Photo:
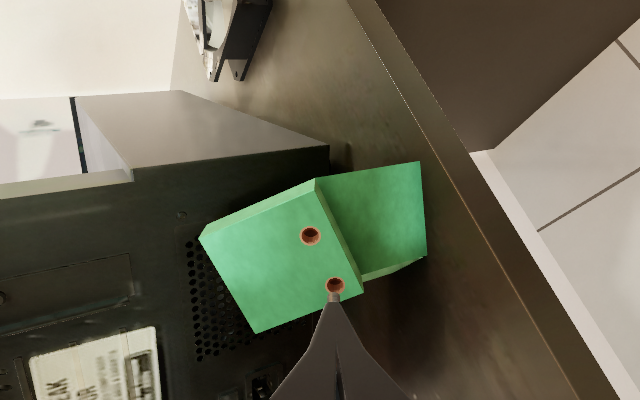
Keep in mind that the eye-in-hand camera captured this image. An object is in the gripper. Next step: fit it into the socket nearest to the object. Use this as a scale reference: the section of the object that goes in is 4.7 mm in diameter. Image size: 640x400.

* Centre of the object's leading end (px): (333, 295)
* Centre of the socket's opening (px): (335, 285)
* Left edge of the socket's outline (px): (326, 285)
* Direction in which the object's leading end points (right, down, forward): [0.00, -0.48, 0.87]
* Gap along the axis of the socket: 11 mm
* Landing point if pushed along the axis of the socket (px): (333, 280)
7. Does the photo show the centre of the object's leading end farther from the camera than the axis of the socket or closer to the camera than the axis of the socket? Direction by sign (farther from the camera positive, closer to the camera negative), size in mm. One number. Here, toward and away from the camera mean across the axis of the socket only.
-2
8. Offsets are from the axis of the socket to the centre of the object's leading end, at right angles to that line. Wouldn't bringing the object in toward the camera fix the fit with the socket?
No
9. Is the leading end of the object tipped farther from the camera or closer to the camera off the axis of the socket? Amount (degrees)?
Can't tell exactly from this view: somewhere between 29.0° closer and 7.0° farther. I'd look again from closer, or from another side.
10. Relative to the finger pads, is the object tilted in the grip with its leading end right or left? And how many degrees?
Can't tell exactly from this view: somewhere between 23.0° left and 7.0° right. I'd look again from closer, or from another side.
